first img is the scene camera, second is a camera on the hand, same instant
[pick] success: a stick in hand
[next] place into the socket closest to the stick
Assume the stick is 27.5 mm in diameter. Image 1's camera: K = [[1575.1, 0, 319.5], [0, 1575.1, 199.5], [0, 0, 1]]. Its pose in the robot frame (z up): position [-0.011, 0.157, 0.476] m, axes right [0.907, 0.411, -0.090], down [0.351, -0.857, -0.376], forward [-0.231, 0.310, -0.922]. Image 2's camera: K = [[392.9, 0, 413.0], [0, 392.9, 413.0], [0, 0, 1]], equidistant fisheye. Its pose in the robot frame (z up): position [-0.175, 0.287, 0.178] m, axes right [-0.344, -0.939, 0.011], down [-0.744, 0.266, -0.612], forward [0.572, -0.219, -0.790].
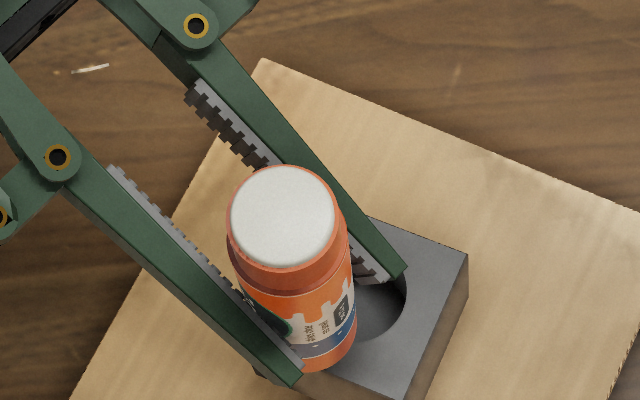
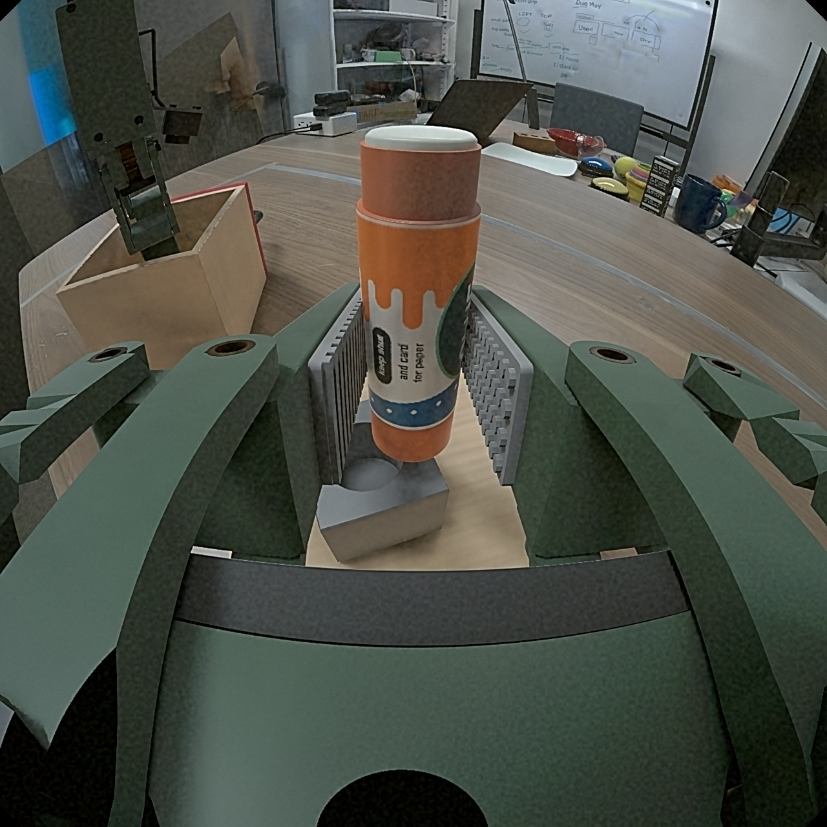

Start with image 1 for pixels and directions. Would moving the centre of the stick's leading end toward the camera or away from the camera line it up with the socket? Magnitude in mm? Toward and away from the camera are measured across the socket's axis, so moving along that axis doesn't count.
10.7 mm away
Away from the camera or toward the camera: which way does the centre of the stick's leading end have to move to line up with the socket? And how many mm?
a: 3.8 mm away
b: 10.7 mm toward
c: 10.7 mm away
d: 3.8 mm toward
c
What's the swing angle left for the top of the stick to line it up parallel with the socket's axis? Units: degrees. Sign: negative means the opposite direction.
1
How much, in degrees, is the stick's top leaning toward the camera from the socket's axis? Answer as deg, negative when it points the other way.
4
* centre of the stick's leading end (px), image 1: (307,323)
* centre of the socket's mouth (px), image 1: (352,291)
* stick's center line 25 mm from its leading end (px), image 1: (301,299)
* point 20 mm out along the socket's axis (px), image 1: (347,267)
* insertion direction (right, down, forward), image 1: [0.09, 0.38, 0.92]
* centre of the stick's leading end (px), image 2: (411,430)
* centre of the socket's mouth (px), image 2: (363,454)
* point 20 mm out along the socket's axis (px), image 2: (357,423)
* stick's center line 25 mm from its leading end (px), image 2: (413,377)
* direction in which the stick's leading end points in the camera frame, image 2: [-0.02, 0.66, 0.75]
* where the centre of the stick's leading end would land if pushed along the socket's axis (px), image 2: (411,452)
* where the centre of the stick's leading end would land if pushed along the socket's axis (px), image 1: (311,339)
